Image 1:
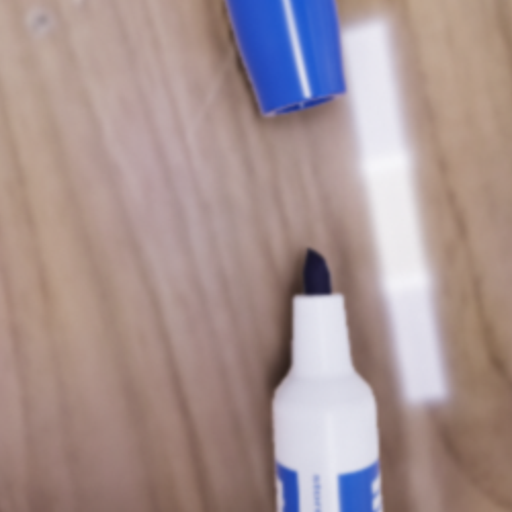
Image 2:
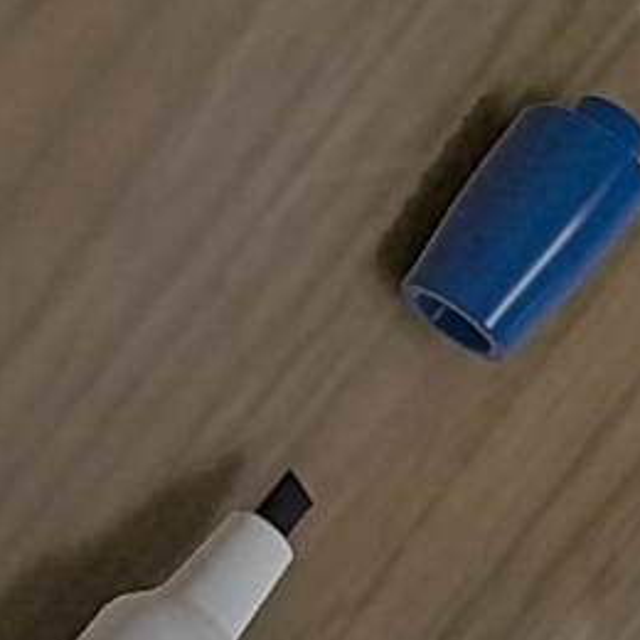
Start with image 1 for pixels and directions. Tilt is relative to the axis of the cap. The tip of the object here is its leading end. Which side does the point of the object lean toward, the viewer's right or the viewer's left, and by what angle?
The viewer's right, 10°

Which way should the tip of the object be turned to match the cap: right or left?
Left

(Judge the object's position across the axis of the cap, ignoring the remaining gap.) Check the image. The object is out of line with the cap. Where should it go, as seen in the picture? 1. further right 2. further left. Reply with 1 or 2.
1

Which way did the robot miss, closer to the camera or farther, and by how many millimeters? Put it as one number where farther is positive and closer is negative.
-0.8 mm

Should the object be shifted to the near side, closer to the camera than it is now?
No

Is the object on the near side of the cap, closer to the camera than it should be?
Yes

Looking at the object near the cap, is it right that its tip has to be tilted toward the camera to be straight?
Yes

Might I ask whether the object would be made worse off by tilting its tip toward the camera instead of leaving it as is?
No
